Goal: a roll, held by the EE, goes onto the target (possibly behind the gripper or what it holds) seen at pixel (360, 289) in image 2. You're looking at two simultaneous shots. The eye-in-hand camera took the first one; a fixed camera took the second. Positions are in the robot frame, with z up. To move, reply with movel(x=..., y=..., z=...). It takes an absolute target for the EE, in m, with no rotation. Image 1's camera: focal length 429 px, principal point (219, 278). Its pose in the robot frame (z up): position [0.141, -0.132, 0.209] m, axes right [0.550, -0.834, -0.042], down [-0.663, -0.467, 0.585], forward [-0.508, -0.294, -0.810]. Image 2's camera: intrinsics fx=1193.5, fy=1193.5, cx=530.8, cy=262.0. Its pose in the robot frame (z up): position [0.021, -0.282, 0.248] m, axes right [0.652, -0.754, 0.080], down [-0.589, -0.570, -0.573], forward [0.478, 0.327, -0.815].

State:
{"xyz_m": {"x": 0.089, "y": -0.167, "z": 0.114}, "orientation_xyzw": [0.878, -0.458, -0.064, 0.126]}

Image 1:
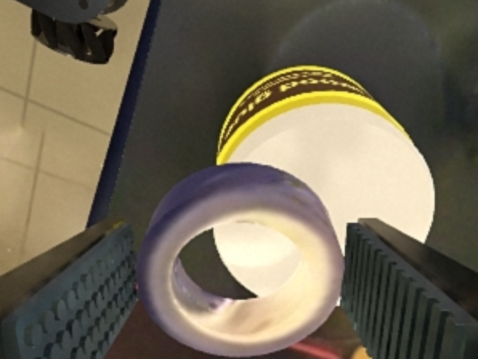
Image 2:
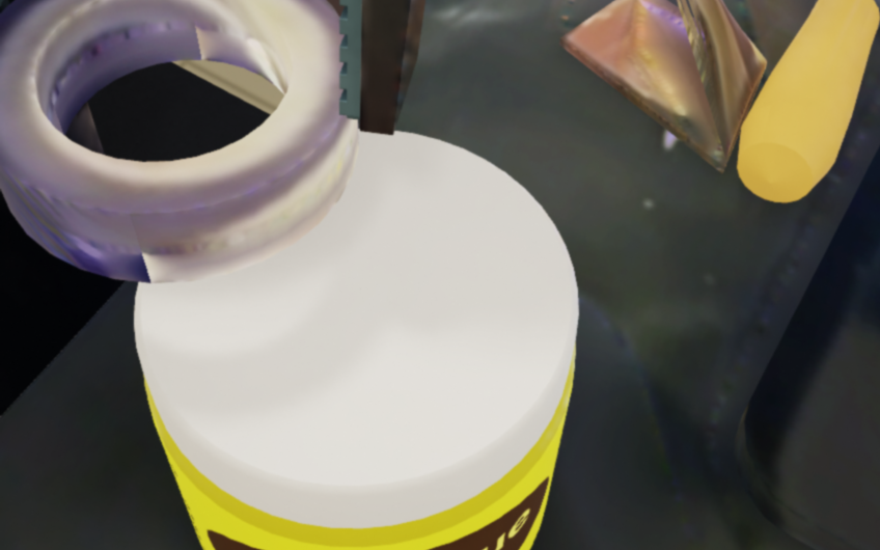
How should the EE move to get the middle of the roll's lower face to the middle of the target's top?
movel(x=0.100, y=-0.194, z=0.089)
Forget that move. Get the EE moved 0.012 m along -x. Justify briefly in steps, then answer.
Now at {"x": 0.089, "y": -0.167, "z": 0.114}
Move by {"x": -0.012, "y": 0.000, "z": 0.000}
x: 0.089 - 0.012 = 0.077
y: -0.167 + 0.000 = -0.167
z: 0.114 + 0.000 = 0.114
Final answer: movel(x=0.077, y=-0.167, z=0.114)
